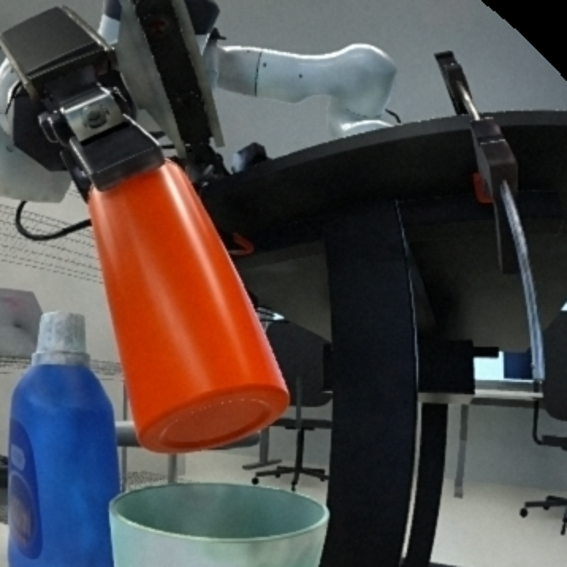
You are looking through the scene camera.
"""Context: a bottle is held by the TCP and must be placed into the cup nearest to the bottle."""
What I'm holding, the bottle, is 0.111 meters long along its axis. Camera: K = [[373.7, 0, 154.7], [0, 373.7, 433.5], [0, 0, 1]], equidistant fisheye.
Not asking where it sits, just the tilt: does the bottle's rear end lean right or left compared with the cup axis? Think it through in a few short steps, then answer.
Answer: Leading end at (216, 427)
50 mm back along its center line: (163, 262)
If it were straight, that would be at (214, 213)
The difference has a component of 58.0 px left
At about 3.92 px/mm, that's 58.0 / 3.92 = 14.8 mm
Its rear end leans asin(14.8 / 50) = 17° that way, so its leading end points right
So: left
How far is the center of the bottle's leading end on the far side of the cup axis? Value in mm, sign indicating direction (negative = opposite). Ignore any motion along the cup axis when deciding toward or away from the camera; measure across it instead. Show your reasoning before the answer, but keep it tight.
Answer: Leading end at (216, 427), cup at (219, 503)
Gap along the axis ≈ 16.3 mm
Pushed straight in, it lands at (213, 501)
Its miss has a component of 2.0 px to the far side
Scale that way ≈ 1.13 px/mm
Offset = 2.0 / 1.13 = 1.8 mm
So: 1.8
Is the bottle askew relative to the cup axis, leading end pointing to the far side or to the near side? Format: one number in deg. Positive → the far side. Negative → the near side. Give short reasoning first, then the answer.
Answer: If it were straight, the bottle would be seen about 87° from end-on
It's seen about 108° from end-on
Its rear end leans 108 - 87 = 21° to the far side, so its leading end points to the near side
So: -21
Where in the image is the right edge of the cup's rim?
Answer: (321, 505)
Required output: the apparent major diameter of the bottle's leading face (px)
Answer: 159 px
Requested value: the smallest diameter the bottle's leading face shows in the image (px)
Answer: 51 px
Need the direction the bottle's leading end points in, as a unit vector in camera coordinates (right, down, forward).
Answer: [0.22, 0.92, -0.34]
